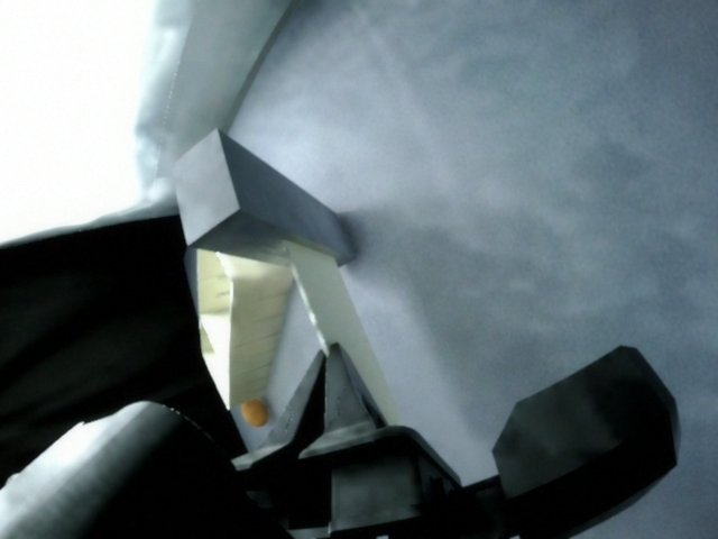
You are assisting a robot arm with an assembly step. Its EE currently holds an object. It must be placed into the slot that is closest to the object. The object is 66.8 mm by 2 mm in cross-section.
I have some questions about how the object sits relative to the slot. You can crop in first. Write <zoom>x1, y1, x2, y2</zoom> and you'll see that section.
<zoom>200, 180, 430, 410</zoom>
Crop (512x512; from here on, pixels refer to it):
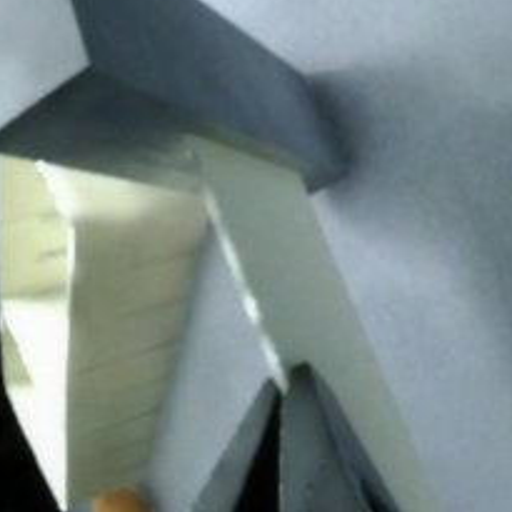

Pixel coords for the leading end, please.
(249, 157)

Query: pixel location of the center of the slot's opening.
(207, 173)

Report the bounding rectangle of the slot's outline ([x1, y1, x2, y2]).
[123, 147, 269, 191]

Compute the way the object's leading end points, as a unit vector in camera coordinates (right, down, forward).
[-0.39, -0.90, 0.20]

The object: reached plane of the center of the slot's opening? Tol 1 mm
yes

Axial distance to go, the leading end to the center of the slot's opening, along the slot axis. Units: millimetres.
0.3 mm

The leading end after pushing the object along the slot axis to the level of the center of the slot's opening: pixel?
(248, 156)

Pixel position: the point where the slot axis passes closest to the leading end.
(208, 174)

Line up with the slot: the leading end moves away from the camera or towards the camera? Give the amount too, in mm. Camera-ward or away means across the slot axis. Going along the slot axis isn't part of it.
towards, 0.2 mm

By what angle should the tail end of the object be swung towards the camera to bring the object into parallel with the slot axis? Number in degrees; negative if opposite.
0.1

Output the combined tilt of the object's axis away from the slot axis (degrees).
0.7°
